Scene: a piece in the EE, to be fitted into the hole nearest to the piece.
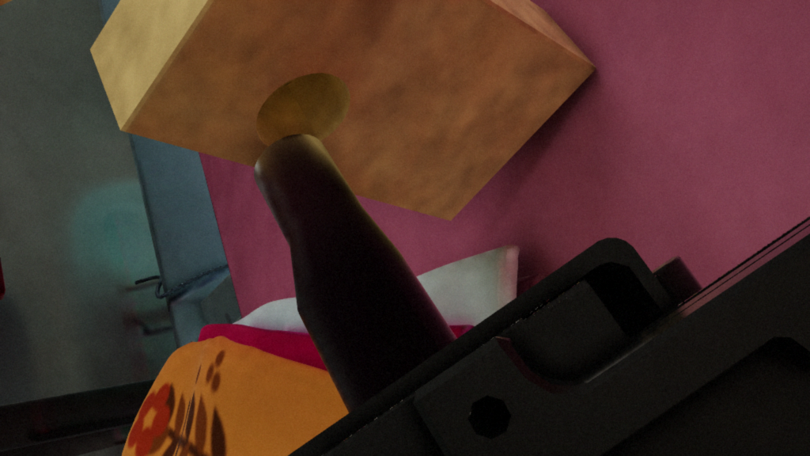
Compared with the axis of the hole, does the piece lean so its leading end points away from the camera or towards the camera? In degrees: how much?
Away, 5°
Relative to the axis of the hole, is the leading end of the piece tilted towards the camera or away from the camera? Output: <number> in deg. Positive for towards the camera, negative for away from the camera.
-5
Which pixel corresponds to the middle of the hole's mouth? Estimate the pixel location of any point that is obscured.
[304, 113]
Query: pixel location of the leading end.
[289, 162]
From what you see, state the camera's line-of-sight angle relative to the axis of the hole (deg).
47°
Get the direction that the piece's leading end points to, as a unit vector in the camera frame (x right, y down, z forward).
[-0.42, -0.68, 0.60]
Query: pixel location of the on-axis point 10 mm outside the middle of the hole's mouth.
[319, 141]
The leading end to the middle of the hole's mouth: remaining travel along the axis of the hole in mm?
11.3 mm
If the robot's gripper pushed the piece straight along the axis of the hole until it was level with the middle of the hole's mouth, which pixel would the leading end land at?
[272, 130]
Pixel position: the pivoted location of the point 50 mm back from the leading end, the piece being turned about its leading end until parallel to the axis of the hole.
[380, 335]
